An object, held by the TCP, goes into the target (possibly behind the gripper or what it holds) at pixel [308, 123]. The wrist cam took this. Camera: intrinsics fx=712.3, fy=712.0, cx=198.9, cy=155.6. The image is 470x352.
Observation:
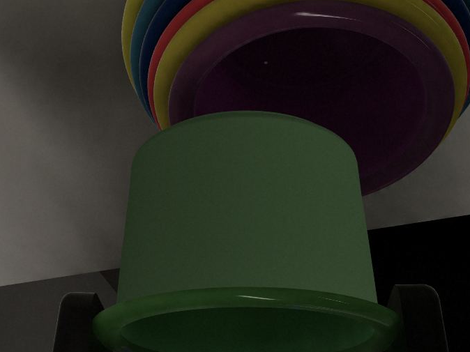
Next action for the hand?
Swing the object's tail end 14 deg toward the camera, pivoting on its leading end. Shift the object 13.6 mm right. Then push it straight in.
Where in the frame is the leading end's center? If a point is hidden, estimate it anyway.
(243, 160)
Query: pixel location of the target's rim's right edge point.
(430, 118)
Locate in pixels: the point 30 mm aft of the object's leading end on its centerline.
(245, 306)
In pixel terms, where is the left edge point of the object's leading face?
(139, 164)
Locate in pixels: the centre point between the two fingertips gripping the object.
(246, 294)
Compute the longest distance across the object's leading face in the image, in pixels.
213 px
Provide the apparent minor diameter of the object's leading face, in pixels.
97 px
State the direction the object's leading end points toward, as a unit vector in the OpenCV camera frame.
[0.02, -0.89, 0.46]
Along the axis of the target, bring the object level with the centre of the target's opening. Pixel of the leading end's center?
(243, 125)
